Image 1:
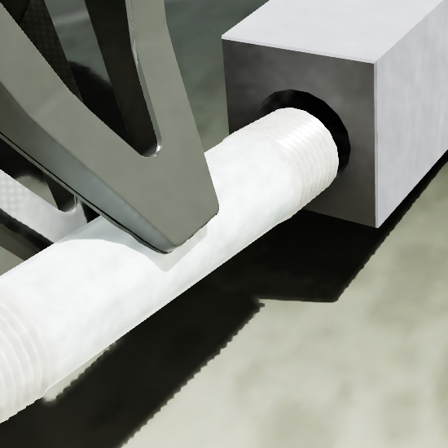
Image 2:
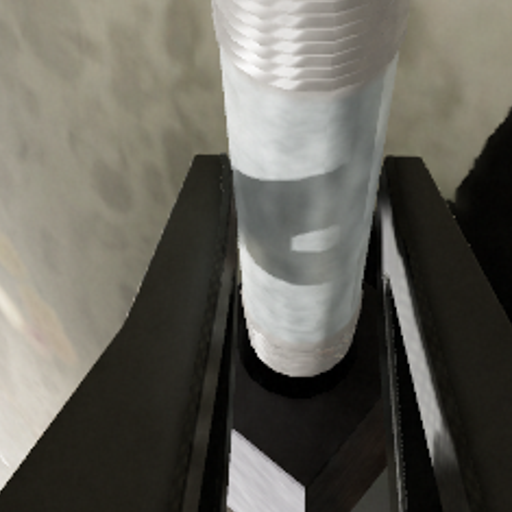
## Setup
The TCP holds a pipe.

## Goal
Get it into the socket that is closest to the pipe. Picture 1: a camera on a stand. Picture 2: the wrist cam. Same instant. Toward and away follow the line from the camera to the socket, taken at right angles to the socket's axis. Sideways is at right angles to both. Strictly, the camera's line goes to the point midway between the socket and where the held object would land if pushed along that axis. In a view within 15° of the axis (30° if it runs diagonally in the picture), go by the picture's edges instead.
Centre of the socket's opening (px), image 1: [301, 137]
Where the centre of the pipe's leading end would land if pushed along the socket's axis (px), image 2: [300, 332]
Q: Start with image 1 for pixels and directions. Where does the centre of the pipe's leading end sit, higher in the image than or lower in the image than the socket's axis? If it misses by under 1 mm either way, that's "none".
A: Lower
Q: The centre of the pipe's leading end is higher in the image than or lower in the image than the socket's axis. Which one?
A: Lower
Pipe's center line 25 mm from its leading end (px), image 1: [225, 198]
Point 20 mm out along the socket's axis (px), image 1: [251, 183]
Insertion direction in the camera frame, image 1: [0.63, -0.45, 0.63]
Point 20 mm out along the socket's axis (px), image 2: [298, 283]
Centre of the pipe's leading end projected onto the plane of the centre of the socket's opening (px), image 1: [304, 144]
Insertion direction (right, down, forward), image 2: [0.01, 0.64, 0.77]
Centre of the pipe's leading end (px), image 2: [300, 325]
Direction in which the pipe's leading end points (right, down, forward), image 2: [0.01, 0.55, 0.84]
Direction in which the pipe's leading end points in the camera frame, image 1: [0.70, -0.36, 0.62]
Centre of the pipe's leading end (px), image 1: [297, 151]
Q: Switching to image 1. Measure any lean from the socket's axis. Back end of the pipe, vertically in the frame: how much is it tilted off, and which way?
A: 6.3°, up
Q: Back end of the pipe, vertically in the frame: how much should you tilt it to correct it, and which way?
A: 6.3°, down
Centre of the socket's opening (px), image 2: [297, 340]
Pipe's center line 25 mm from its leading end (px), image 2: [302, 264]
